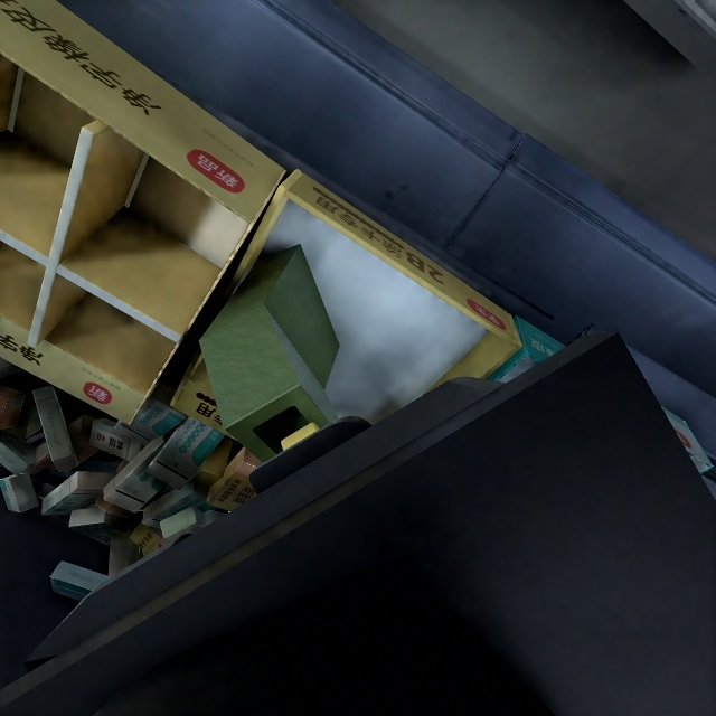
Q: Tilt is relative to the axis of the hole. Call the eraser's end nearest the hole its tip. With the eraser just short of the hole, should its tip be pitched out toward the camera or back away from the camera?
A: Out toward the camera
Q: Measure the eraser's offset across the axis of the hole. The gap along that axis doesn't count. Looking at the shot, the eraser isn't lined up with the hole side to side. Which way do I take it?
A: Left
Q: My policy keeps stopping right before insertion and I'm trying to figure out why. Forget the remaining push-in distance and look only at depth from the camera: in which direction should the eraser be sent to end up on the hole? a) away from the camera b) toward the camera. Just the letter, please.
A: b
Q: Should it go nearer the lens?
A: Yes
